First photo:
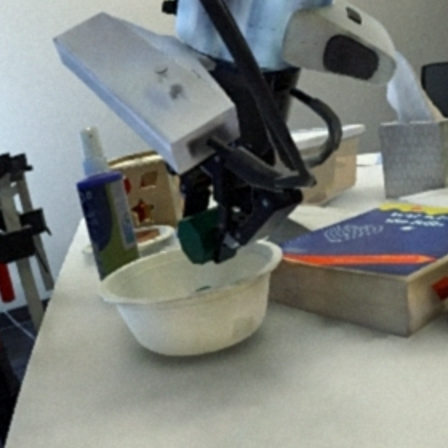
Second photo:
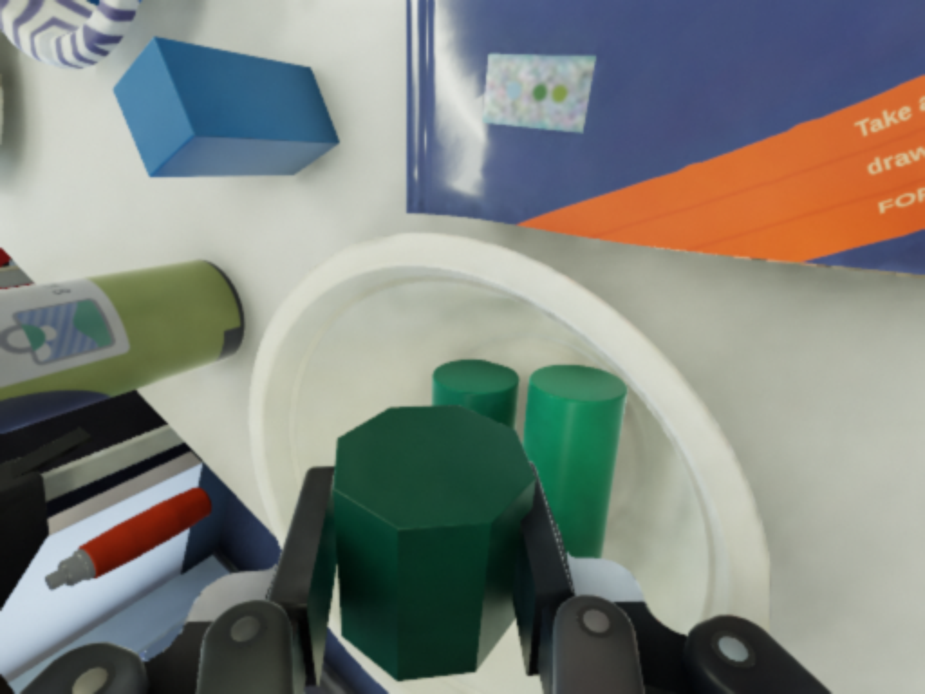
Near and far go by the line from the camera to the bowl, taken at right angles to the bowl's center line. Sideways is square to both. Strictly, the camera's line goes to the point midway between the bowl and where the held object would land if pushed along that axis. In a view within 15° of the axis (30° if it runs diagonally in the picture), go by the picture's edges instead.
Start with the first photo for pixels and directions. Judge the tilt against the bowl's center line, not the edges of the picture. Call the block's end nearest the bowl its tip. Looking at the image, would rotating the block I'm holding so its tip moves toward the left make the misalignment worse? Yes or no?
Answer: No

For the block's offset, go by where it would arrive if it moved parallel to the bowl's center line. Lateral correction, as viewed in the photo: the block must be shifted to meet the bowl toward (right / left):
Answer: Left

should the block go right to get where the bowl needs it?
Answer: no

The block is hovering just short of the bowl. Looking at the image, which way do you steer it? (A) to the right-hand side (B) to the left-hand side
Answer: B
